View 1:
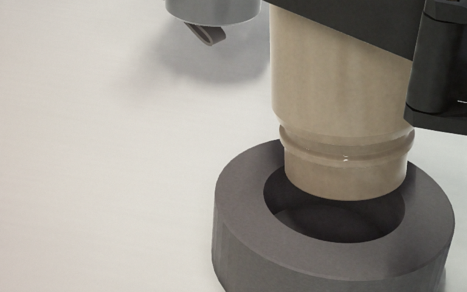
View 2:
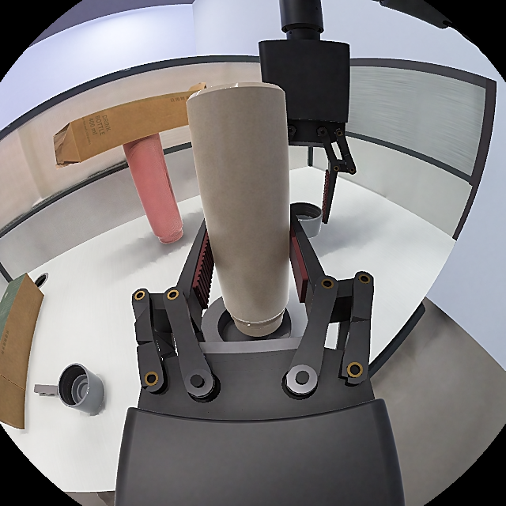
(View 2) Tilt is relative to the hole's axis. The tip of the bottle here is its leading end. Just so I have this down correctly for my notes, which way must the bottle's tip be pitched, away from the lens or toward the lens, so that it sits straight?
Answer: Away

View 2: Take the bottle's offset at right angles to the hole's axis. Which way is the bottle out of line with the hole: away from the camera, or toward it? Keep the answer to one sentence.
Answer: It is out of line away from the camera.

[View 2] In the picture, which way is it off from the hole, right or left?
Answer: right

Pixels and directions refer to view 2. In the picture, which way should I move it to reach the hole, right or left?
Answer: left

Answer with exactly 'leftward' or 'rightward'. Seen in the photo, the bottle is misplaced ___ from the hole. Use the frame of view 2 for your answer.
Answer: rightward
